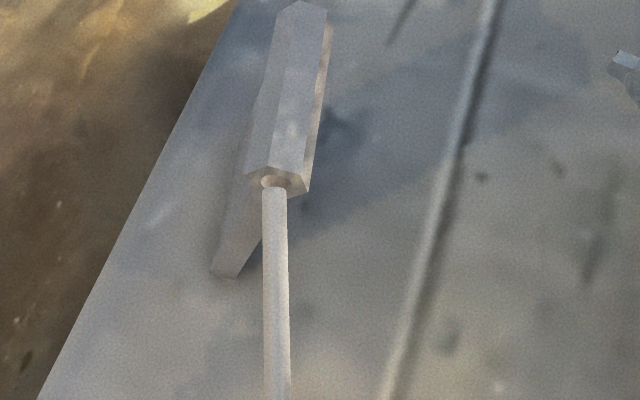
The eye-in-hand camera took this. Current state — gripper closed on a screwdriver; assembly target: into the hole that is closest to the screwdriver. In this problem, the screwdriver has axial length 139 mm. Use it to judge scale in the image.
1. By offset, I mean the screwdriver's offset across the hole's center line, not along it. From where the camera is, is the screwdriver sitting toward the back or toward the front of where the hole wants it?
front
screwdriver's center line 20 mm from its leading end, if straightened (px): [255, 292]
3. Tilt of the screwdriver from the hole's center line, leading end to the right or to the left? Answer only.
left
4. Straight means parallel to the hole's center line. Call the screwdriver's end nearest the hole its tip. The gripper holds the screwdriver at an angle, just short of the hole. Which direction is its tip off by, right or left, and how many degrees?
Left, 11 degrees
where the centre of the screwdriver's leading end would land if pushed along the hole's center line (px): [280, 154]
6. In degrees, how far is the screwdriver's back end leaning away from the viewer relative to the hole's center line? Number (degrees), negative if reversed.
8
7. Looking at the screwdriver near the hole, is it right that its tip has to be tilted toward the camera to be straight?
No
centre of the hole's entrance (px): [276, 183]
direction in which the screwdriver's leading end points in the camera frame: [-0.04, -0.94, 0.34]
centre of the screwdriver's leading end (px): [274, 189]
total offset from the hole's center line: 11 mm
